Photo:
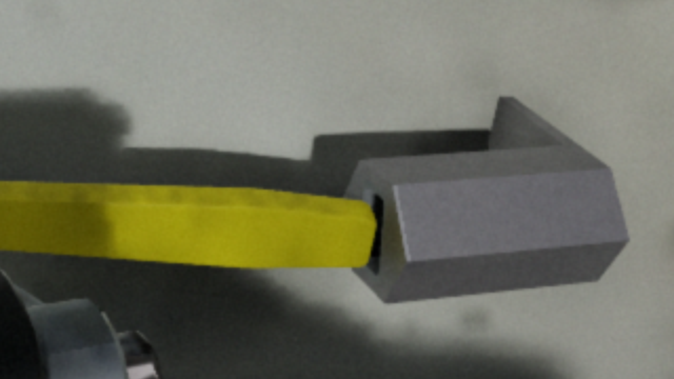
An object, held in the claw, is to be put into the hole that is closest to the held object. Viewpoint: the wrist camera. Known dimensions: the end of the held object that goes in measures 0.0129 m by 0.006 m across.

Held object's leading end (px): [369, 234]
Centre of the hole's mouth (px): [371, 230]
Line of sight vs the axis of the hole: 64 degrees
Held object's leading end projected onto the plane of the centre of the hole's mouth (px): [380, 233]
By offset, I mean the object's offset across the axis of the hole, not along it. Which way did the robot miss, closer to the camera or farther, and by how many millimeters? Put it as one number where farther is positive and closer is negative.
-3.4 mm
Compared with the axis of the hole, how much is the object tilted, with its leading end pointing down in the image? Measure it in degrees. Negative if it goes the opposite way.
8
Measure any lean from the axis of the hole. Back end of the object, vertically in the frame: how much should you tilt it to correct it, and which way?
8°, down
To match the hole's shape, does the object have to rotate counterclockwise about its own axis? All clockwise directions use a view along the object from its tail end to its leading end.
Yes
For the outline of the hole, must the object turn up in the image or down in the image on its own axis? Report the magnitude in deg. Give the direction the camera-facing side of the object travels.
Up, 13 degrees
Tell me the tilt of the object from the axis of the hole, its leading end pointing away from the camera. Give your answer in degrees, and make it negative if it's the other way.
-8
